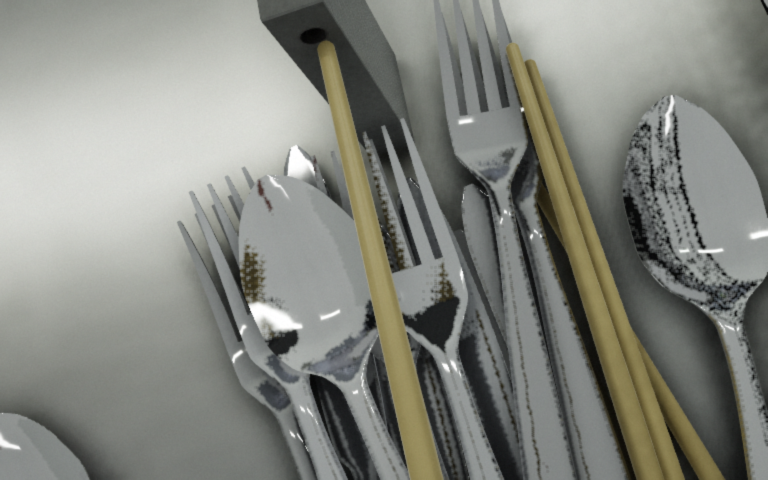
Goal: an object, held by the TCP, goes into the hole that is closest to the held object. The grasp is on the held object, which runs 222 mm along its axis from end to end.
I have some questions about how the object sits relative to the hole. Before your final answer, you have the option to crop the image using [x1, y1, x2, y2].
[260, 0, 400, 140]
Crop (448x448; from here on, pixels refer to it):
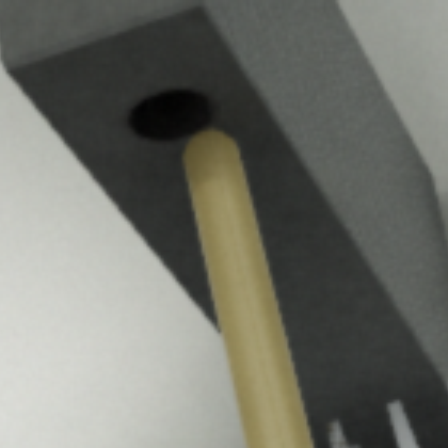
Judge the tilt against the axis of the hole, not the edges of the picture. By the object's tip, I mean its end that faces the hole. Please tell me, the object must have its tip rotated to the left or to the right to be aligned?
To the right.
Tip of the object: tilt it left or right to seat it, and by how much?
Right by 2°
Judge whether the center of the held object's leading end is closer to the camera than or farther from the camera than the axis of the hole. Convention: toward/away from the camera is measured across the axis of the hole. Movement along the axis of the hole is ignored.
farther
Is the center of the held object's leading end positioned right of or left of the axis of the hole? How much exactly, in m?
right, 0.0022 m
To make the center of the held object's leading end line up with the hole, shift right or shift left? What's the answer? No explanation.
left
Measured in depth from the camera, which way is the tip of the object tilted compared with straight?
Away from the camera
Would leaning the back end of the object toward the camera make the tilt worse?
Yes
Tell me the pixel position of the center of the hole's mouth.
(171, 115)
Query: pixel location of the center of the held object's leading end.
(207, 140)
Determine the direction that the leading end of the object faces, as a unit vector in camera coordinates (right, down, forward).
[-0.22, -0.92, 0.33]
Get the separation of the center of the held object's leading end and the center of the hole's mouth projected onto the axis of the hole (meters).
0.0015 m
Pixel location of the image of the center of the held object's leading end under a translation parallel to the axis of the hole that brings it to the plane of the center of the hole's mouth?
(203, 121)
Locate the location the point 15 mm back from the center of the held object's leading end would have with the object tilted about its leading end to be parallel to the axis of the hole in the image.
(243, 324)
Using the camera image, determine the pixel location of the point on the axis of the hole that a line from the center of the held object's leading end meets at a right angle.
(174, 134)
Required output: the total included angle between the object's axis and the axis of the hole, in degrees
3°
